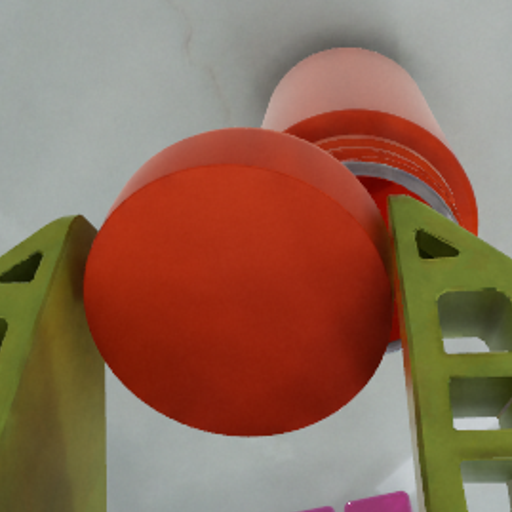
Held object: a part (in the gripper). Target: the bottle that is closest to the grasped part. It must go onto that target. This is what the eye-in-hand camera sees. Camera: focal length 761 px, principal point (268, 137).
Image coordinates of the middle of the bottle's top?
(357, 264)
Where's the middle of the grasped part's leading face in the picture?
(248, 256)
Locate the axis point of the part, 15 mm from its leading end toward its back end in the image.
(237, 299)
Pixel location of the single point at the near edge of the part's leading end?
(254, 127)
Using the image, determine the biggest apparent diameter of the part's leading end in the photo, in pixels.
272 px
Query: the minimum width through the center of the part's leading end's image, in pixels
241 px
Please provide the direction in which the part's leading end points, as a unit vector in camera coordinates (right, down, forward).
[0.10, -0.33, 0.94]
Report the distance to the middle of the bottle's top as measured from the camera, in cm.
15.1 cm
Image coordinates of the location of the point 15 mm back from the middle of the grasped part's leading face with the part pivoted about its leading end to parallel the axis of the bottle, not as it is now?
(239, 294)
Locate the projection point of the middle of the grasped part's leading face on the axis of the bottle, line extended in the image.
(359, 284)
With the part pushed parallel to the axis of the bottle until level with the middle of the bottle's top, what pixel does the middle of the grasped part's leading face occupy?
(253, 238)
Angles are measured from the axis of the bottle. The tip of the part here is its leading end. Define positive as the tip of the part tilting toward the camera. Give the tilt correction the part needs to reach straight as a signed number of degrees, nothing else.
-3
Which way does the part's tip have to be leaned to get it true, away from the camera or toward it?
Away
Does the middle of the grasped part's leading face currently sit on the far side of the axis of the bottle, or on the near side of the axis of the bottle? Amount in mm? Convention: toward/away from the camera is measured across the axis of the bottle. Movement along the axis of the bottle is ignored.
near side, 4 mm
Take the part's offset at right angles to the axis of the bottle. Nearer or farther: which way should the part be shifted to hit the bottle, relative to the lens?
Farther
